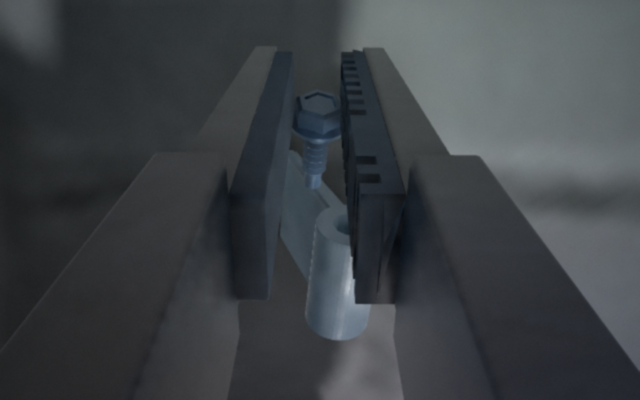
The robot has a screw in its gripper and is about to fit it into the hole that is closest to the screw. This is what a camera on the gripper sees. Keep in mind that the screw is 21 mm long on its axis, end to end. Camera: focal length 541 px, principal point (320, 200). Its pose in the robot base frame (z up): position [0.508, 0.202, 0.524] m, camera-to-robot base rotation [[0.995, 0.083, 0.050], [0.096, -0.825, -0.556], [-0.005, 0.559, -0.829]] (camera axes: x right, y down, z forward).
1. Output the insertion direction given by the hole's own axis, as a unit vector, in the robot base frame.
[0.00, -1.00, 0.00]

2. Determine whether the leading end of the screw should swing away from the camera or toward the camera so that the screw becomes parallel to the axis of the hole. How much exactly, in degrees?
toward, 11 deg

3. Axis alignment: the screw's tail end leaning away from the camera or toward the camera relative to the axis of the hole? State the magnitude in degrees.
toward, 11 deg

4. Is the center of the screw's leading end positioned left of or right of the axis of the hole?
left

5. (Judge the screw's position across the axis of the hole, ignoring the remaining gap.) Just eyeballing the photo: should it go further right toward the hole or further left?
It should go further right.

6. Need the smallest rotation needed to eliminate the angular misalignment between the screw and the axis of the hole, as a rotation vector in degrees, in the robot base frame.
[-11, 0, -1]

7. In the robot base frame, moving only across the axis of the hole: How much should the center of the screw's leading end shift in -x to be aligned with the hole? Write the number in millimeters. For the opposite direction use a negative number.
-9.3

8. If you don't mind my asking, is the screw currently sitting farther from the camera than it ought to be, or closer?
closer

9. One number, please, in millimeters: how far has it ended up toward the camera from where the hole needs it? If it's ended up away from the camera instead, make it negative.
+2.9 mm

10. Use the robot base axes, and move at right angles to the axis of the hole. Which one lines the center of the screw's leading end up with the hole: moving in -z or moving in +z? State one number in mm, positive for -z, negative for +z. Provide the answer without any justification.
2.1

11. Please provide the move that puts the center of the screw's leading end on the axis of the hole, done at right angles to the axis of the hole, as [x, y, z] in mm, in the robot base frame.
[9.3, 0.0, -2.1]
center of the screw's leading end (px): (311, 188)
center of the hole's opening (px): (351, 224)
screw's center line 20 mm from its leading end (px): (319, 105)
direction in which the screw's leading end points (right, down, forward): [-0.08, 0.71, 0.70]
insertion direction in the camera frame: [-0.10, 0.83, 0.56]
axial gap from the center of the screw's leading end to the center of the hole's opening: 9.6 mm
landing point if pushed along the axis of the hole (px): (307, 226)
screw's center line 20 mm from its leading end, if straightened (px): (321, 95)
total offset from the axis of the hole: 9.5 mm
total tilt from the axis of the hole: 11 deg
